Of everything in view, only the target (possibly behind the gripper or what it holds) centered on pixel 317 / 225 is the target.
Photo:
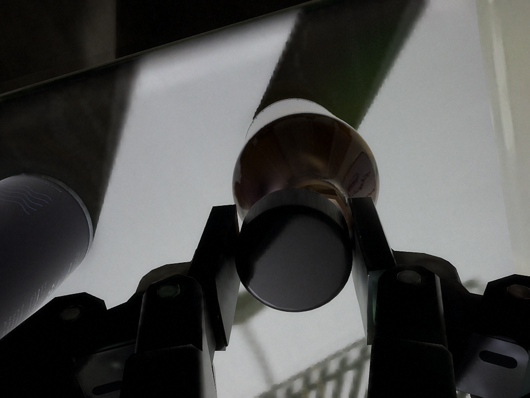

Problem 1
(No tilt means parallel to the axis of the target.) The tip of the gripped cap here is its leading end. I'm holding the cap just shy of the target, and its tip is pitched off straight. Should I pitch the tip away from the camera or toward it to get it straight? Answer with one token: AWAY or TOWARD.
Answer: AWAY

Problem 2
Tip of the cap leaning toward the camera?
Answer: Yes

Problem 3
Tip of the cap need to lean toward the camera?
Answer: No

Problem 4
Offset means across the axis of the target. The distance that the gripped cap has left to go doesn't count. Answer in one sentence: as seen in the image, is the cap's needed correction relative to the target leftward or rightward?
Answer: Its needed correction is rightward.

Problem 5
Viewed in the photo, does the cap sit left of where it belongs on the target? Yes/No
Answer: Yes

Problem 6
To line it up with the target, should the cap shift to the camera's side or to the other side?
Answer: the other side

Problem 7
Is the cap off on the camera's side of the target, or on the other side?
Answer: the camera's side

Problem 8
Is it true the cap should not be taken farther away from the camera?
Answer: No

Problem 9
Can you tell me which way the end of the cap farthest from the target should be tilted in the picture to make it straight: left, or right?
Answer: Right

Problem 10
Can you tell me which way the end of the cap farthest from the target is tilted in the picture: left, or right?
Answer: Left
